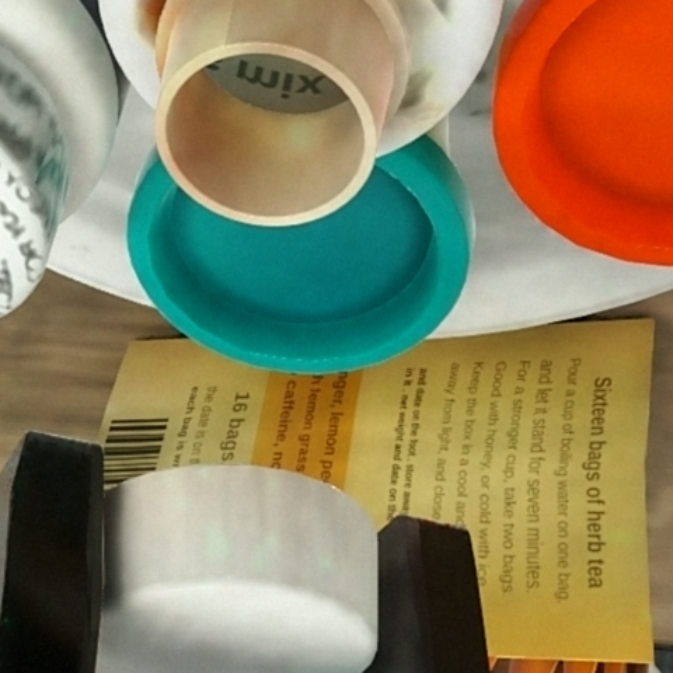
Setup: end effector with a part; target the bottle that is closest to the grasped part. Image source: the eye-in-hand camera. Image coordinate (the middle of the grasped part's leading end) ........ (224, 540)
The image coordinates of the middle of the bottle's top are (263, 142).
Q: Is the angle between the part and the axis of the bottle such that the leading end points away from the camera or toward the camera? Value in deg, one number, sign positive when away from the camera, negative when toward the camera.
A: -4
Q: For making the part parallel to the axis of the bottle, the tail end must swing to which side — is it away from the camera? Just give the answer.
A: No
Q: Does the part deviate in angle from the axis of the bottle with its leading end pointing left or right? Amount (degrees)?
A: Left, 10°
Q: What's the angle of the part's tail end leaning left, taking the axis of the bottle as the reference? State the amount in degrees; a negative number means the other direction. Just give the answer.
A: -10
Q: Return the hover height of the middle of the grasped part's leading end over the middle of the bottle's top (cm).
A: 3.6 cm
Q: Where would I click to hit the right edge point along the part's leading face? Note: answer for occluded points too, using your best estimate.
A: (373, 550)
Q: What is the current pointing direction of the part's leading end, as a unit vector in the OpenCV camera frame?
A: [0.04, -0.89, 0.46]
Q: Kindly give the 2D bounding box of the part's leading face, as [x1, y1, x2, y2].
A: [74, 459, 376, 604]
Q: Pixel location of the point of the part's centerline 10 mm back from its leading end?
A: (222, 641)
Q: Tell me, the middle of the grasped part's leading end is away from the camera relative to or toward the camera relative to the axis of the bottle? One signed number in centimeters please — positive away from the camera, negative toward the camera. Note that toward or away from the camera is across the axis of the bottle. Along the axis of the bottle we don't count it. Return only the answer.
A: 1.4
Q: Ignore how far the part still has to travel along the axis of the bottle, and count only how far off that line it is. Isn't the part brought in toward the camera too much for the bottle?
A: No
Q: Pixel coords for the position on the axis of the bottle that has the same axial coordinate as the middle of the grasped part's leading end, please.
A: (195, 434)
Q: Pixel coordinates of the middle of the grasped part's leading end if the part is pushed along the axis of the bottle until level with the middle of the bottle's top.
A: (282, 260)
